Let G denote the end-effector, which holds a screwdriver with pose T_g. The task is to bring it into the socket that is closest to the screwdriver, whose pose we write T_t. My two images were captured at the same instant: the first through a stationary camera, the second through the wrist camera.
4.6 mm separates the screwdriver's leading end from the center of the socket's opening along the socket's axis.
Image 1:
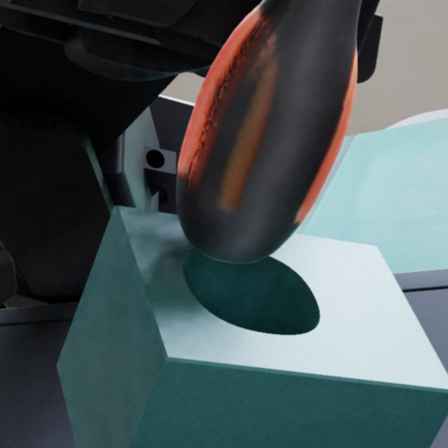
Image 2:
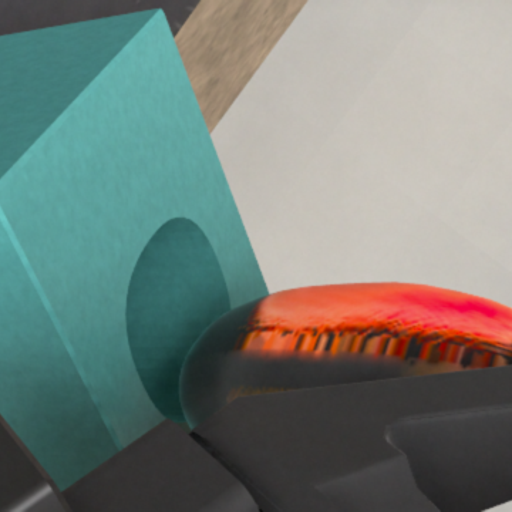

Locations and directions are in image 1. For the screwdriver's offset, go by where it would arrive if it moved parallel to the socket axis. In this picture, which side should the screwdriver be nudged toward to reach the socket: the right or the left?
It should be nudged toward the right.
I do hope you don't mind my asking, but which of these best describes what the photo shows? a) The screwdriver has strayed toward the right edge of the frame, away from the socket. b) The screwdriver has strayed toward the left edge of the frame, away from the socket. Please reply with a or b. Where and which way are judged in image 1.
b
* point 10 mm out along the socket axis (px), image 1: (266, 253)
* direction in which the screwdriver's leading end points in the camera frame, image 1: [-0.34, 0.86, 0.38]
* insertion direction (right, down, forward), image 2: [-0.89, 0.05, 0.45]
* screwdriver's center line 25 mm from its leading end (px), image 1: (256, 150)
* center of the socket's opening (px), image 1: (251, 288)
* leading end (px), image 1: (218, 248)
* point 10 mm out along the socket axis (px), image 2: (236, 317)
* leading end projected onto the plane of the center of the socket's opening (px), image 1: (211, 264)
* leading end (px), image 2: (205, 384)
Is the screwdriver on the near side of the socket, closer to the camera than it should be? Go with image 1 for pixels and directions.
No
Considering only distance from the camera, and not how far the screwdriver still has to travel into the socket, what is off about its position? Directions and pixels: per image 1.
It is too far from the camera
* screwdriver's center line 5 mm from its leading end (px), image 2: (231, 386)
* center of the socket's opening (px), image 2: (183, 319)
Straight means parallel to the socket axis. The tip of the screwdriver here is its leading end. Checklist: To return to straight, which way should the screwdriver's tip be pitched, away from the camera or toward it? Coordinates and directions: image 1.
The tip should be pitched 7° away from the camera.
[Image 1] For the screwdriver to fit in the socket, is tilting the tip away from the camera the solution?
Yes
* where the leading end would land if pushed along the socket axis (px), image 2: (181, 384)
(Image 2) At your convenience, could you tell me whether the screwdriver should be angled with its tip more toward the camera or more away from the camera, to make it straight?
Toward
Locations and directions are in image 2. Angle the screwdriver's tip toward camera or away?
toward
